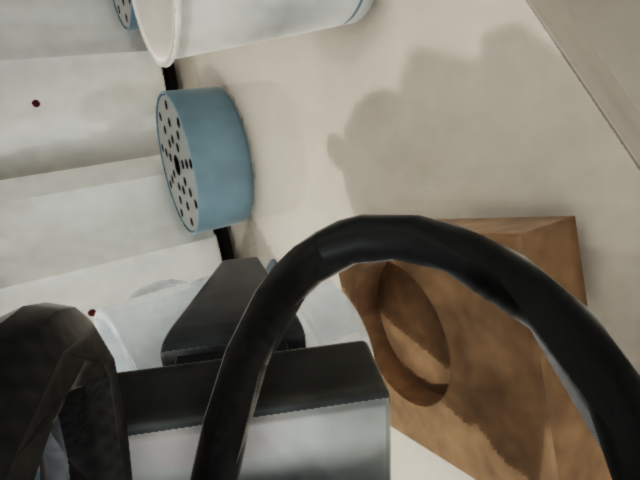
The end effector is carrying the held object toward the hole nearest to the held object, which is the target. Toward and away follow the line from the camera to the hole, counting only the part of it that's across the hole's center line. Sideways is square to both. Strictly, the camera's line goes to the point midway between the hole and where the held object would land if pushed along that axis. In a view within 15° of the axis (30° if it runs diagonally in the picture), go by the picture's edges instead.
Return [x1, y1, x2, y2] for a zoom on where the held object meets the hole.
[170, 140, 510, 480]
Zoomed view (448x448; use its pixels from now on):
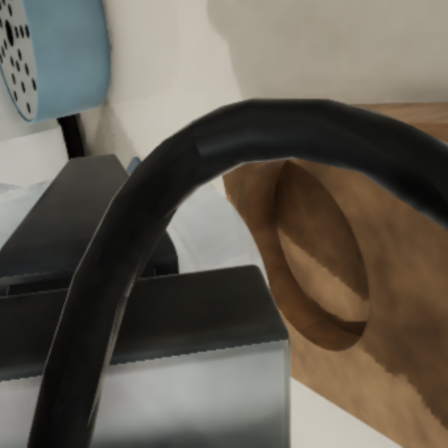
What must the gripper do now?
Tilt the held object's tail end 4° toward the top of the picture and 6° away from the viewer, pivoting on its leading end. Shift the held object 7.5 mm toward the bottom of the picture and 8.0 mm away from the viewer. Then guide it straight in.
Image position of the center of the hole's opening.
(299, 254)
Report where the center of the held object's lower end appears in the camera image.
(210, 261)
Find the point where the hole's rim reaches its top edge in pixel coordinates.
(263, 163)
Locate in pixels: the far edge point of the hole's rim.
(258, 269)
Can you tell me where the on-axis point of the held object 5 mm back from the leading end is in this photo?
(196, 268)
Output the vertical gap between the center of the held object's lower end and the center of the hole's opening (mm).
32.8
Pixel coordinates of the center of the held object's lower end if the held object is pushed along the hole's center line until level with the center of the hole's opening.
(303, 227)
